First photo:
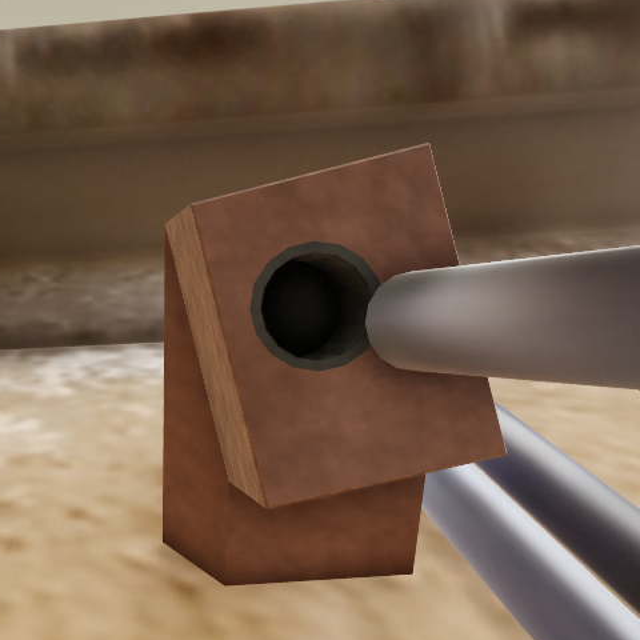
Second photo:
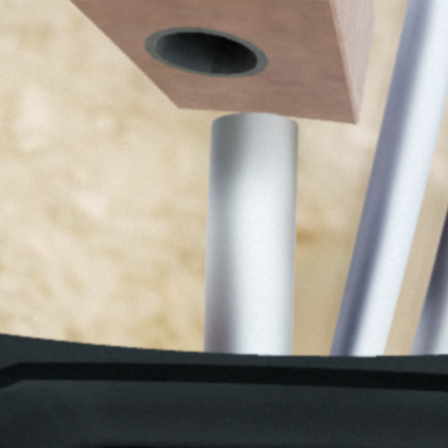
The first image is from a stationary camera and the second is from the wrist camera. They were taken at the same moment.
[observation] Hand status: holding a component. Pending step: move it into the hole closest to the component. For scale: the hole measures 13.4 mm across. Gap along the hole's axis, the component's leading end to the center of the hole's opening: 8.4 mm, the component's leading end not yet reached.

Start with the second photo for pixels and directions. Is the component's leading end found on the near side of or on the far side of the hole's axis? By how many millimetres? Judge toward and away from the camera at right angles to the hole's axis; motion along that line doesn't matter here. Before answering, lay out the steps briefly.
The second photo: leading end at (254, 125), hole at (206, 54)
The first photo: leading end at (413, 321), hole at (316, 306)
Let g be the gap along the axis, d the offset away from the second photo's camera, and s the offset to the right in the second photo
s ≈ 8.0 mm
In the second photo it looks 8.1 mm out along the axis: 0.92 g + 0.39 d - 0.02 s = 8.1
In the first photo it looks 2.7 mm across the axis (down is positive): 0.99 d + 0.17 s = 2.7
Solving: g = 8.4 mm, d = 1.4 mm
=> Far side, 1.4 mm
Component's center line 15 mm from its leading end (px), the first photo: (507, 319)
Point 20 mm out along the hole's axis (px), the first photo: (385, 299)
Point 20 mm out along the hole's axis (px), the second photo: (177, 197)
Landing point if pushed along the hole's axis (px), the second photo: (265, 68)
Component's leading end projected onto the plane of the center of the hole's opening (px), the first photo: (381, 322)
